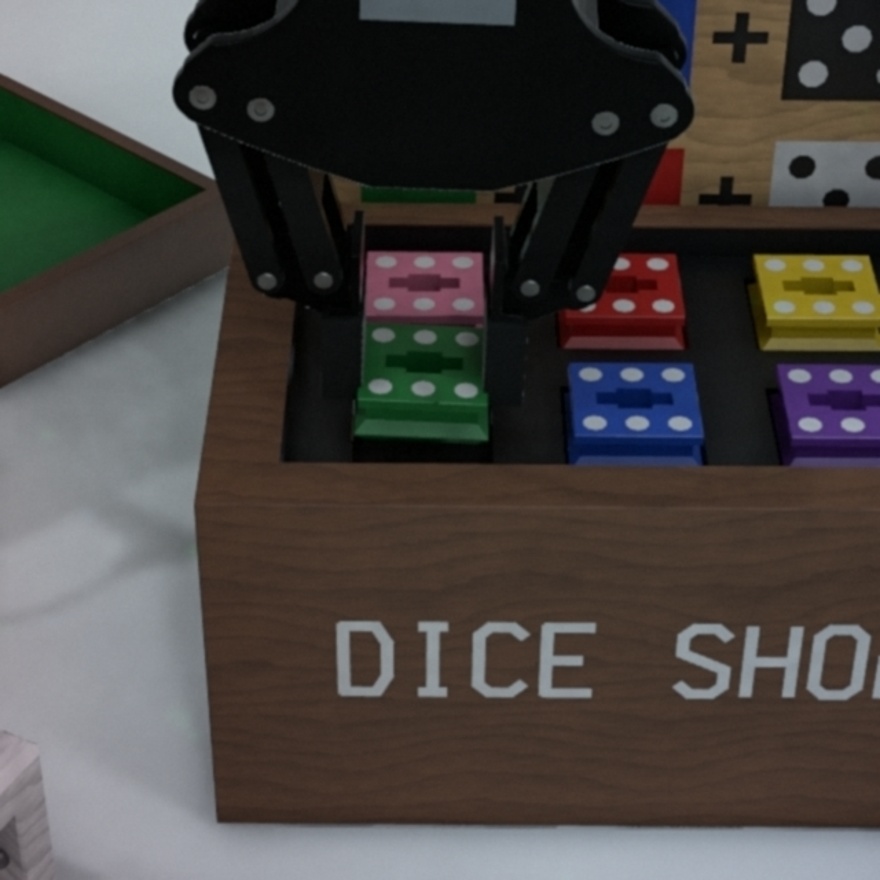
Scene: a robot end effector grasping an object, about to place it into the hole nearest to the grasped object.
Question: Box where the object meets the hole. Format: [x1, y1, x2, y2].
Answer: [250, 270, 560, 580]
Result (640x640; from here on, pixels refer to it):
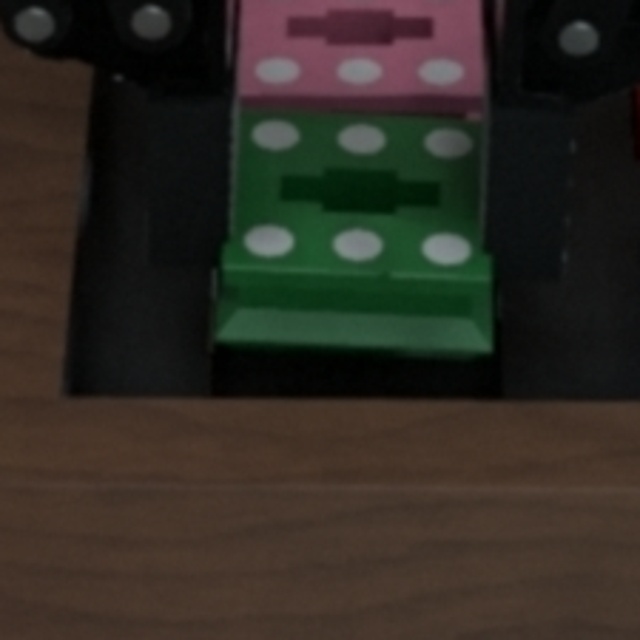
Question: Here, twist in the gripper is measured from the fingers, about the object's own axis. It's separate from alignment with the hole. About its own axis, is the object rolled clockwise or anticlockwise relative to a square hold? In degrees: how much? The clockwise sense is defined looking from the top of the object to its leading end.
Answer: 0°
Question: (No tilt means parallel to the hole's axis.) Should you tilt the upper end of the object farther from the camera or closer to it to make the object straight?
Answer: farther
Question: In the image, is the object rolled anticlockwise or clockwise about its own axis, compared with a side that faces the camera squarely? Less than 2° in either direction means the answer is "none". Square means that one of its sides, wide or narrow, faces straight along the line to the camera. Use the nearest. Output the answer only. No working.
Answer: none
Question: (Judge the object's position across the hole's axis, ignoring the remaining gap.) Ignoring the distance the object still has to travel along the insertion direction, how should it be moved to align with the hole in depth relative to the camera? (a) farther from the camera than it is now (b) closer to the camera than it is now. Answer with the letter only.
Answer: b
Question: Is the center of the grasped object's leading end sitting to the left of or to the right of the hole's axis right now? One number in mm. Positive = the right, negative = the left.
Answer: 0
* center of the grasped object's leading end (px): (355, 281)
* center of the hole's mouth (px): (356, 321)
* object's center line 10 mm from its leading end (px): (359, 199)
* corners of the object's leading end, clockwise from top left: (233, 198), (483, 210), (482, 368), (222, 356)
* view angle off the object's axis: 52°
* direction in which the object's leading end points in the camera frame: [-0.04, 0.77, 0.63]
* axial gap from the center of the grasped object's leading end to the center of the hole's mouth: 4 mm
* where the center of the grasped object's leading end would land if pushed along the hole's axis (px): (355, 316)
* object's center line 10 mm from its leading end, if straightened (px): (355, 196)
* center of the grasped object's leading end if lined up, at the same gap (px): (356, 287)
